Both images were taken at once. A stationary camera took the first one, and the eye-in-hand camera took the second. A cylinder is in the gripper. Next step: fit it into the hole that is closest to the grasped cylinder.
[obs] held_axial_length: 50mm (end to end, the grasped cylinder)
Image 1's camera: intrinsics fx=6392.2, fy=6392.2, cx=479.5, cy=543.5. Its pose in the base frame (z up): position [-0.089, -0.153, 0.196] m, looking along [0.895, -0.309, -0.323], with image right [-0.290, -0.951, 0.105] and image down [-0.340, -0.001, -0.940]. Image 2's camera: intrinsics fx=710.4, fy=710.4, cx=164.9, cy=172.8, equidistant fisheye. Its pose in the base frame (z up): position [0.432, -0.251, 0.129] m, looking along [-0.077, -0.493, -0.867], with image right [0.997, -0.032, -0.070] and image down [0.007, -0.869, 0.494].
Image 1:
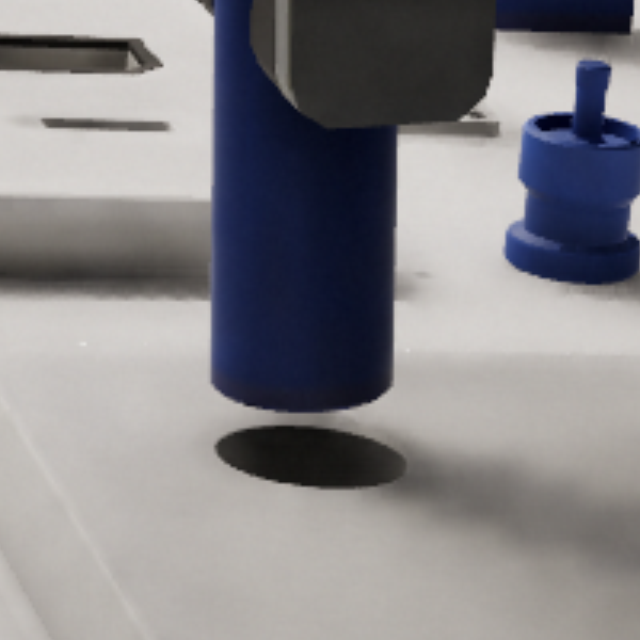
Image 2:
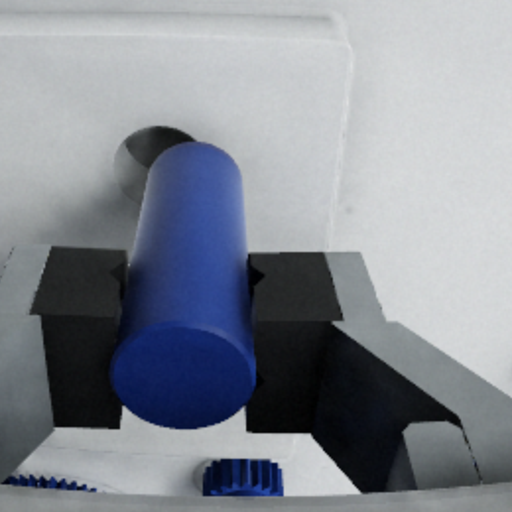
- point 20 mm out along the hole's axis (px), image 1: (334, 238)
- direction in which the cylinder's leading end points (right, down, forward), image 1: [-0.02, 0.94, 0.34]
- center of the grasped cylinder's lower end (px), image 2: (195, 184)
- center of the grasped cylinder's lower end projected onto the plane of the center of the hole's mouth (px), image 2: (195, 171)
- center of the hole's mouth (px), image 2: (160, 169)
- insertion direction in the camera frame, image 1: [-0.11, 0.94, 0.32]
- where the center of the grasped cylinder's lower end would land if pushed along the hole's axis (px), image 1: (296, 433)
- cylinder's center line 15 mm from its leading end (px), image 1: (303, 223)
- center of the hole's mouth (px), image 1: (311, 455)
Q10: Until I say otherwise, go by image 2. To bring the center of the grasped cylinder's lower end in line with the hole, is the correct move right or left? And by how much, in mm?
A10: 6.2 mm left
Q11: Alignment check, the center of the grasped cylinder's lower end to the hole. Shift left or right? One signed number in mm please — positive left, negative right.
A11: +6.2
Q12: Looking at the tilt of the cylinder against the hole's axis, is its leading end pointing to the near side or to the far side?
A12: far side
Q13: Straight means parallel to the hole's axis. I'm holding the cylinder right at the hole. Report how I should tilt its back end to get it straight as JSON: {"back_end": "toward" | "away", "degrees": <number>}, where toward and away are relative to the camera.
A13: {"back_end": "away", "degrees": 5}
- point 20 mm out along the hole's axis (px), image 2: (150, 234)
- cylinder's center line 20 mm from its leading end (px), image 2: (191, 244)
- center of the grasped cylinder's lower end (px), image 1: (301, 385)
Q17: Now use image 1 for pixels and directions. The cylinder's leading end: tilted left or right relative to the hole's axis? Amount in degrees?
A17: 5° right
